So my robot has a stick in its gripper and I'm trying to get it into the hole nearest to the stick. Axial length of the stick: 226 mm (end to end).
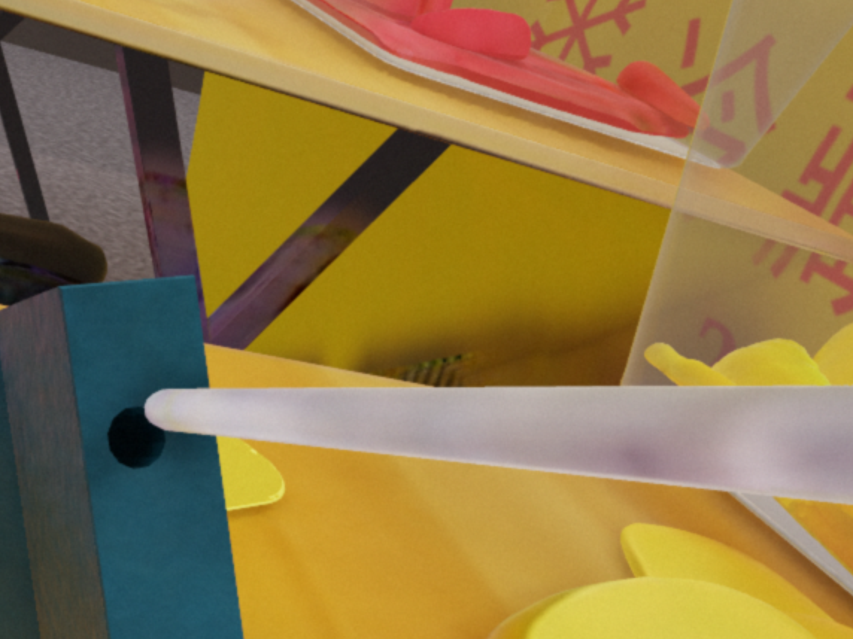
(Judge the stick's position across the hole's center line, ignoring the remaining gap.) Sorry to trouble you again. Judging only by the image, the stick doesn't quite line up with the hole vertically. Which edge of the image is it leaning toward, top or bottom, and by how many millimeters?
Top, 3.3 mm
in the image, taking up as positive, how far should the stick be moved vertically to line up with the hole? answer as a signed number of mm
-3.3 mm
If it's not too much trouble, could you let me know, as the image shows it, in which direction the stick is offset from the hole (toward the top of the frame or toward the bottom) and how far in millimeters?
Toward the top of the frame, 3.3 mm
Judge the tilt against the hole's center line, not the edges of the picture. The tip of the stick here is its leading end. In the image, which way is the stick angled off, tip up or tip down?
Tip up
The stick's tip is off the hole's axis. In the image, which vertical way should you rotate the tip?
Down
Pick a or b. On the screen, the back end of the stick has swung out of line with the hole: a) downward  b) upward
a
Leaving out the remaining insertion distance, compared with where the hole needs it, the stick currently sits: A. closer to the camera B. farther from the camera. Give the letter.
B
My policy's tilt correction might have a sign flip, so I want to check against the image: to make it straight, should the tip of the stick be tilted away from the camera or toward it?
The tip should be tilted away from the camera.
